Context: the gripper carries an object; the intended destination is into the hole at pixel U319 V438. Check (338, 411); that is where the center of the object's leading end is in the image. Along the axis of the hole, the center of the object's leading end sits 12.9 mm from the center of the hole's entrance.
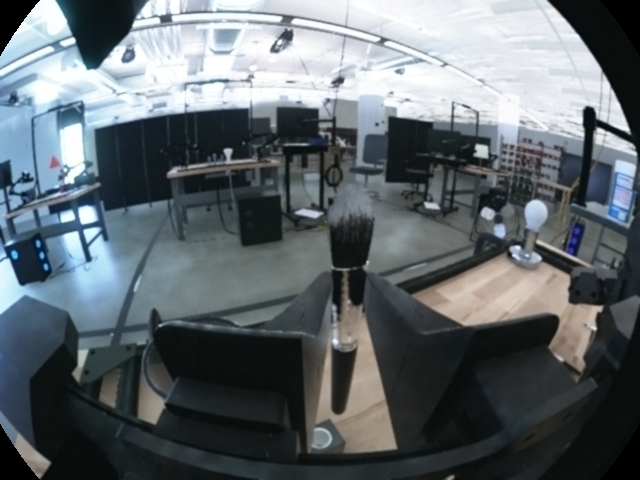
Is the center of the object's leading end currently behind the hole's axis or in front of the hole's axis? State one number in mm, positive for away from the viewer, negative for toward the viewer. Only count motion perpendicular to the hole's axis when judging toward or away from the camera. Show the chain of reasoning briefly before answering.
Leading end at (338, 411), hole at (319, 438)
Gap along the axis ≈ 12.9 mm
Pushed straight in, it lands at (337, 419)
Its miss has a component of 20.2 px away from the viewer
Scale that way ≈ 1.17 px/mm
Offset = 20.2 / 1.17 = 17.3 mm
Answer: 17.3
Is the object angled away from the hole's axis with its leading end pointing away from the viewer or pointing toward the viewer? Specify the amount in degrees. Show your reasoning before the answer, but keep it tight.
If it were straight, the object would be seen about 29° from end-on
It's seen about 28° from end-on
Its back end leans 29 - 28 = 1° toward the viewer, so its leading end points away from the viewer
Answer: away, 1°
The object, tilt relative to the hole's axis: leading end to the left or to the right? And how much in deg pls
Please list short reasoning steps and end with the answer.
Leading end at (338, 411)
50 mm back along its center line: (342, 370)
If it were straight, that would be at (343, 369)
The difference has a component of 1.0 px to the left
At about 1.79 px/mm, that's 1.0 / 1.79 = 0.6 mm
Its back end leans asin(0.6 / 50) = 1° that way, so its leading end points to the right
Answer: right, 1°
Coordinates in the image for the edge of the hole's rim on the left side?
(309, 437)
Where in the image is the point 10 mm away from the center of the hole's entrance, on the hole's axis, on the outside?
(319, 432)
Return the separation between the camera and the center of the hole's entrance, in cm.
19.4 cm
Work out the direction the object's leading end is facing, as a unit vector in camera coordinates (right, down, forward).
[0.00, 0.92, 0.39]
